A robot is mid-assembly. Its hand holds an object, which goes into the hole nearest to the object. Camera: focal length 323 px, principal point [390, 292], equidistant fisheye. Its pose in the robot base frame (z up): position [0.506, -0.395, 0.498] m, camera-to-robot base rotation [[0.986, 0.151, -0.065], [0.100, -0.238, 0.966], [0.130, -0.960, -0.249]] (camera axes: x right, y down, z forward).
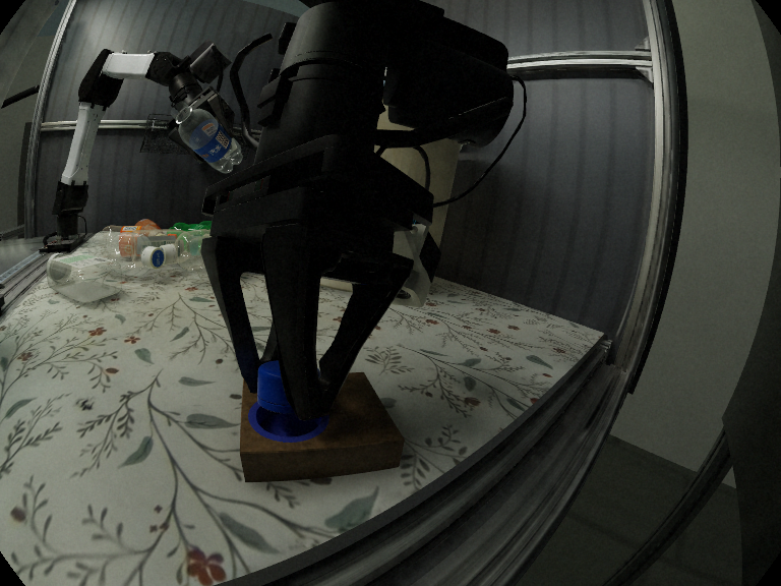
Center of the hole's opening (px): [288, 415]
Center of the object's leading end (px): [288, 402]
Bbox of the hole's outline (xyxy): [255, 397, 321, 436]
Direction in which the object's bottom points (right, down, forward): [-0.08, 1.00, 0.01]
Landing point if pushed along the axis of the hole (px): [289, 412]
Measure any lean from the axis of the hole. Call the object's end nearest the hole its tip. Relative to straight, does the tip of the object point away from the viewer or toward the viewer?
toward
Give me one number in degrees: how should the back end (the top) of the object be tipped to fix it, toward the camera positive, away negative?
+14°
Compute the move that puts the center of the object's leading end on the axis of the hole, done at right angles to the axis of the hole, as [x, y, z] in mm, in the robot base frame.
[0.6, -2.2, 0.0]
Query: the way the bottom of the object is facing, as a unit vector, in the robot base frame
[0.07, -0.24, -0.97]
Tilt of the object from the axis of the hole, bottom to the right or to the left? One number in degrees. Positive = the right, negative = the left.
-1
